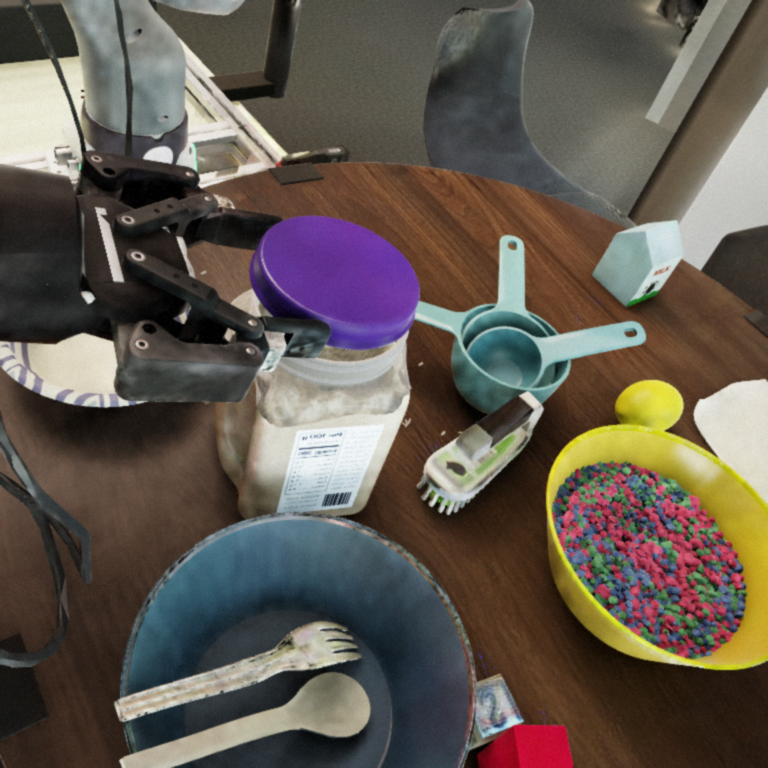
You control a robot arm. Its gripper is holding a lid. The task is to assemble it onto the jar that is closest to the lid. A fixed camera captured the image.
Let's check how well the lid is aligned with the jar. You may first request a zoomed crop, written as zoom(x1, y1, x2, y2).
zoom(150, 190, 450, 490)
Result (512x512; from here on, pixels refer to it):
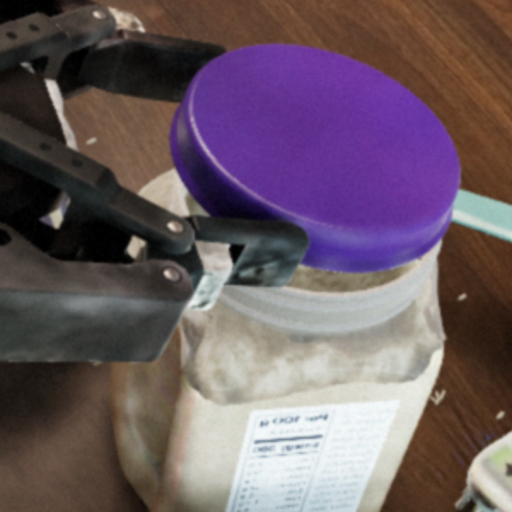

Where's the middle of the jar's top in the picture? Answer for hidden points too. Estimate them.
(312, 196)

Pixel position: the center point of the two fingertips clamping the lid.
(281, 165)

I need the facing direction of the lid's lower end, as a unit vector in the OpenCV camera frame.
[-0.32, 0.65, 0.69]

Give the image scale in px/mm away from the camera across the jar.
2.1

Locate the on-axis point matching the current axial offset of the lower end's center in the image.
(317, 178)

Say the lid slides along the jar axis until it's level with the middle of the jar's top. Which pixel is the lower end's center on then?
(310, 184)

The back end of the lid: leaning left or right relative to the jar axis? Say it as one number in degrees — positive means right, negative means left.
5

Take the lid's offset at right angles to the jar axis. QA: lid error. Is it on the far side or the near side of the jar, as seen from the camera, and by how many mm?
Far side, 5.5 mm

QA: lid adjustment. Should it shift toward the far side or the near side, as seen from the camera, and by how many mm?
Near side, 5.5 mm

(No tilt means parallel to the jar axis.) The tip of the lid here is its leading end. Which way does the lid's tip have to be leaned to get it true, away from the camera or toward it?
Away

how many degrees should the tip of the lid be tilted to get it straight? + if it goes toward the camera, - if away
-3°

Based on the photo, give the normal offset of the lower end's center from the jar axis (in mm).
5.8 mm
